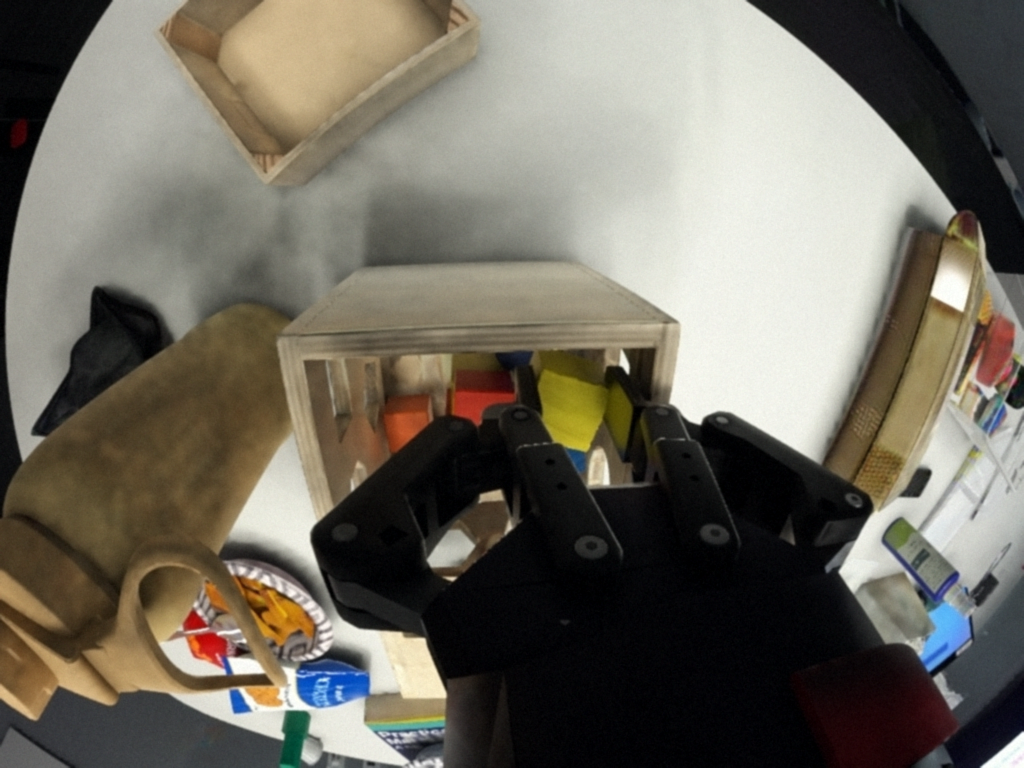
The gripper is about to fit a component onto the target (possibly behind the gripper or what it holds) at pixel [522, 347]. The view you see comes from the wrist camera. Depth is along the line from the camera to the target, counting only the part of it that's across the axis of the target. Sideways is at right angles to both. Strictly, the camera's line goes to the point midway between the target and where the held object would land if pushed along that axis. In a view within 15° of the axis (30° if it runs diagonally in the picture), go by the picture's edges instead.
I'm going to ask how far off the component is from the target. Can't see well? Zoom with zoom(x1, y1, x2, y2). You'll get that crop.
zoom(460, 260, 650, 450)
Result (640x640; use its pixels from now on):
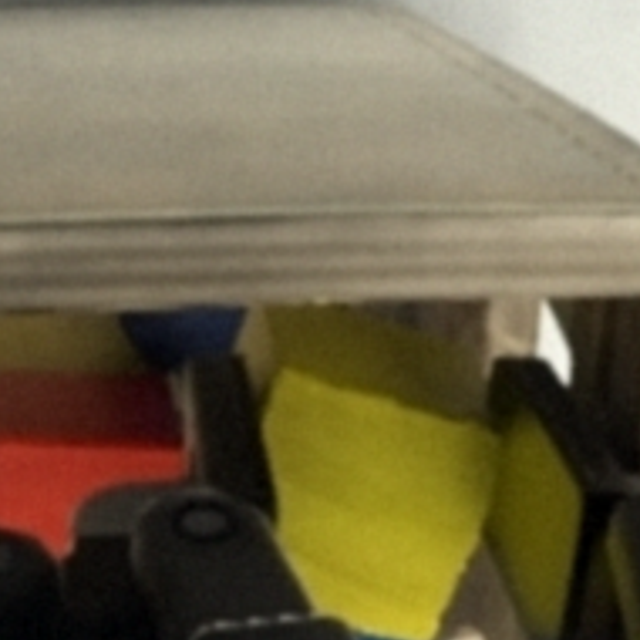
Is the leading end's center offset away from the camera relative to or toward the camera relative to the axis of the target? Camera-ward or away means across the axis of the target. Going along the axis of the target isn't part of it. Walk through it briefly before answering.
Leading end at [327, 414], target at [210, 293]
Gap along the axis ≈ 38.2 mm
Pushed straight on, it lands at [276, 315]
Its miss has a component of 47.6 px away from the camera
Scale that way ≈ 6.13 px/mm
Offset = 47.6 / 6.13 = 7.8 mm
Final answer: Away
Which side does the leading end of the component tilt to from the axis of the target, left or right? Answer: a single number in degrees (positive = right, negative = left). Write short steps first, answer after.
Leading end at [327, 414]
20 mm back along its center line: [349, 486]
If it were straight, that would be at [361, 482]
The difference has a component of 12.3 px left
At about 8.47 px/mm, that's 12.3 / 8.47 = 1.5 mm
Its back end leans asin(1.5 / 20) = 4° that way, so its leading end points right
Final answer: +4
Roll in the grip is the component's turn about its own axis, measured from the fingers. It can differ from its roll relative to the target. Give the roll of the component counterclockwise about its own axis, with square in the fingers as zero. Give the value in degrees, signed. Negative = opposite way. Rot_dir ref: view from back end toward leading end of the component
-17
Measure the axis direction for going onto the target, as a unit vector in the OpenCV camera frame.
[-0.11, -0.40, 0.91]
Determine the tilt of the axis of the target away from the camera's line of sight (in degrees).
21 degrees
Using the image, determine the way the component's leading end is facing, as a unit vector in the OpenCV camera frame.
[-0.04, -0.42, 0.91]
